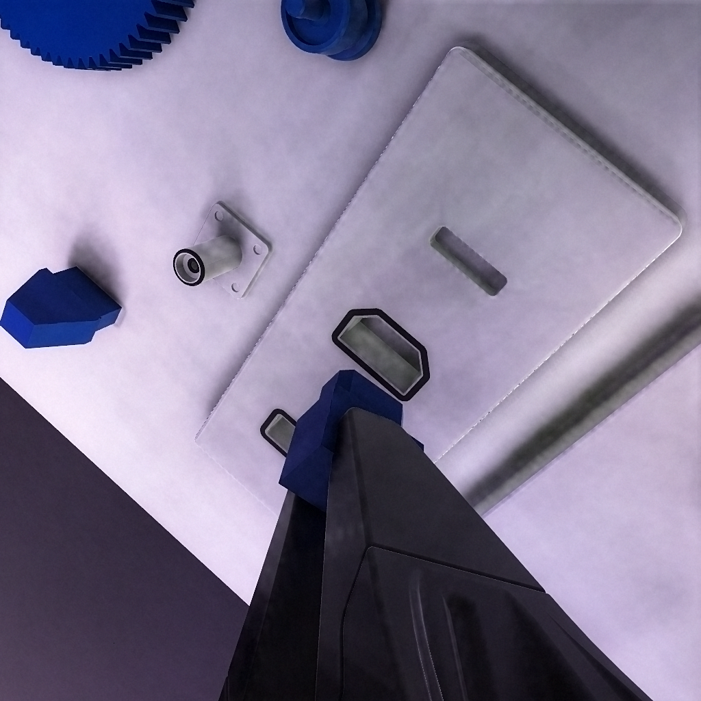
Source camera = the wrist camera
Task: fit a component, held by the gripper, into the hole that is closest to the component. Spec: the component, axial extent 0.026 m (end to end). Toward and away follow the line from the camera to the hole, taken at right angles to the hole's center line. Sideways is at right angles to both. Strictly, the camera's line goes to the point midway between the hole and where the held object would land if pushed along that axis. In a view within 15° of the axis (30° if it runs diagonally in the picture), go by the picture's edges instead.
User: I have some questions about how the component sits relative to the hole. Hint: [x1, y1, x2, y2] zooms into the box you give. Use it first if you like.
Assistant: [300, 280, 470, 450]
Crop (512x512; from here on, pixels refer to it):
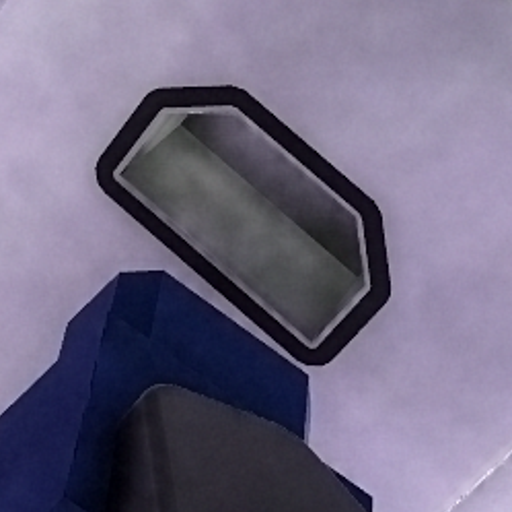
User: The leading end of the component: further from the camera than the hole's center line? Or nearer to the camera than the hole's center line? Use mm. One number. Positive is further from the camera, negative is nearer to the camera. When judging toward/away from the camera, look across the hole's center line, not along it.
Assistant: 4.2
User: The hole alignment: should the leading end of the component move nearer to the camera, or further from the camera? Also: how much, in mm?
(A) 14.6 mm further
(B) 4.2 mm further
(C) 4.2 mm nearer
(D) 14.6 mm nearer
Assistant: C
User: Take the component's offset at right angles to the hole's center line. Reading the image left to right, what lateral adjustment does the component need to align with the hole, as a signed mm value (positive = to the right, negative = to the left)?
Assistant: -3.8 mm
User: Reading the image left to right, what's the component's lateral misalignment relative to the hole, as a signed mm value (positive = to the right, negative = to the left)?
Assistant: +3.8 mm
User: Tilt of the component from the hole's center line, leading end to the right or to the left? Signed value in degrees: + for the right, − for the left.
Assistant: -18.9
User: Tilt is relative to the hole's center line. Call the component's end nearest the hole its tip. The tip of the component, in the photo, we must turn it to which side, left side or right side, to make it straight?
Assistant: right
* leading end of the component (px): (199, 357)
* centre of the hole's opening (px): (253, 213)
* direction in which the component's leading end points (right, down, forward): [0.12, -0.55, 0.82]
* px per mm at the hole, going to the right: 13.9
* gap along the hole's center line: 12.0 mm
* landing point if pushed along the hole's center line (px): (260, 285)
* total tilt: 18.9°
